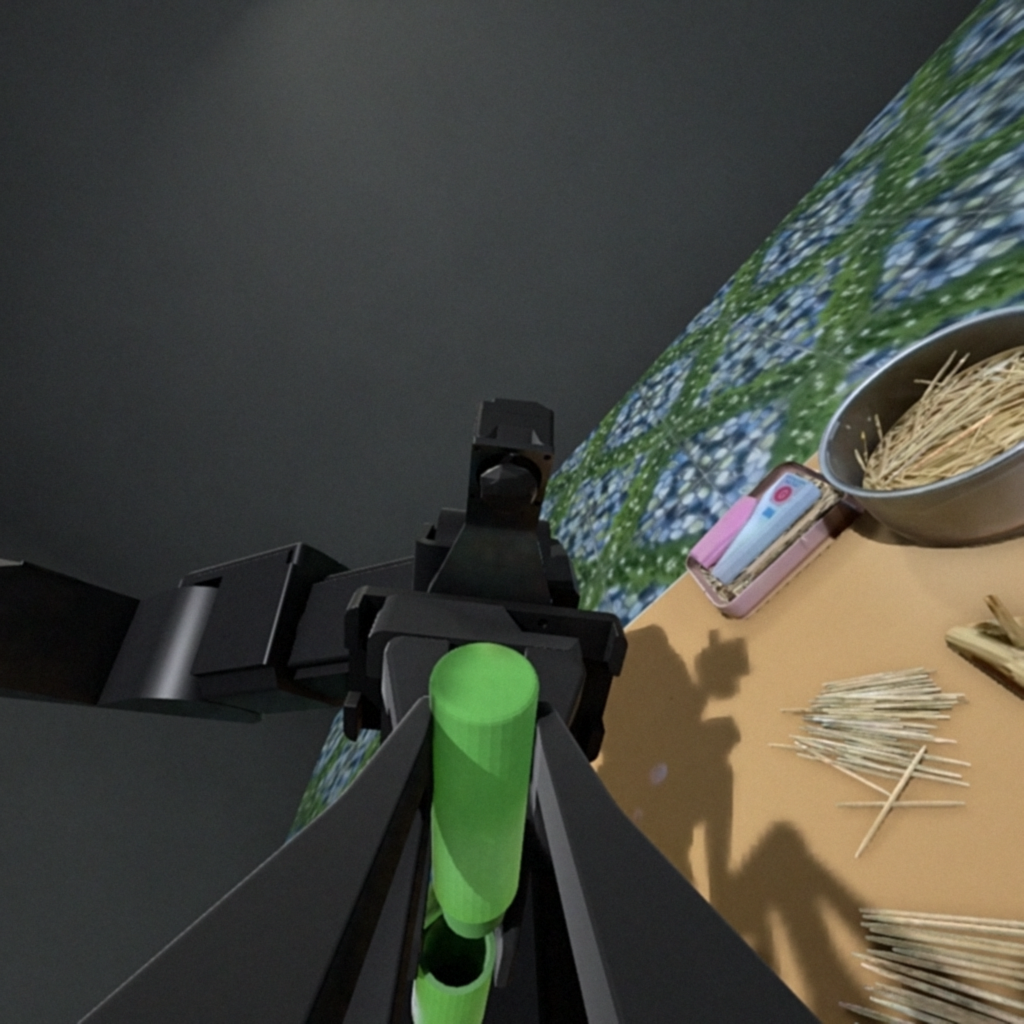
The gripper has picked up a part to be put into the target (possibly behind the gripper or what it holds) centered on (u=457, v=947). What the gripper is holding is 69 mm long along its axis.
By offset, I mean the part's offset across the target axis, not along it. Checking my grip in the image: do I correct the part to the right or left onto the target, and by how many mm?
Left, 2.3 mm

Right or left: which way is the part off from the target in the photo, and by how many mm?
Right, 2.3 mm

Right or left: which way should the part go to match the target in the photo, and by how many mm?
Left, 2.3 mm

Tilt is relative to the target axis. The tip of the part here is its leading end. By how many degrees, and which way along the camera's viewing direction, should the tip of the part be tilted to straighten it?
4° toward the camera

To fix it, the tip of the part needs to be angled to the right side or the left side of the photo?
It needs to be angled to the left side.
